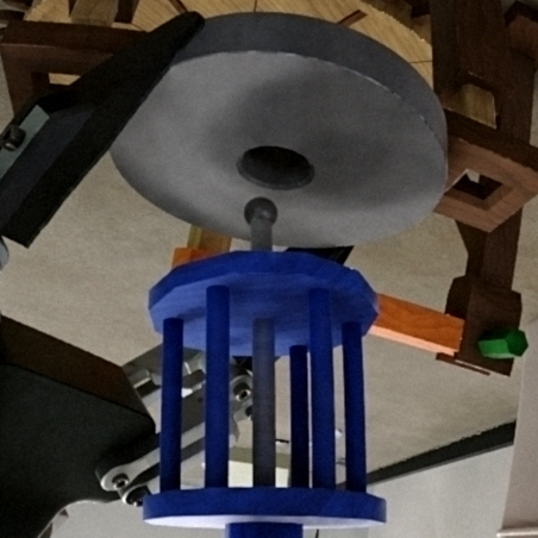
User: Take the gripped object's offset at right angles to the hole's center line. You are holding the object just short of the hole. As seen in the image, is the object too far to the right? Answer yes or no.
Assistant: No

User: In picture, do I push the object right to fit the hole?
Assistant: Yes

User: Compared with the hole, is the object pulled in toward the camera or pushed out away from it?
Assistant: Pushed out

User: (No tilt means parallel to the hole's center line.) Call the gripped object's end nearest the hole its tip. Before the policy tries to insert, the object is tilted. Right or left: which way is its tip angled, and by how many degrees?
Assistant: Left, 8 degrees

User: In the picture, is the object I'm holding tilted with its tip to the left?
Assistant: Yes

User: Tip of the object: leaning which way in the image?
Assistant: Left
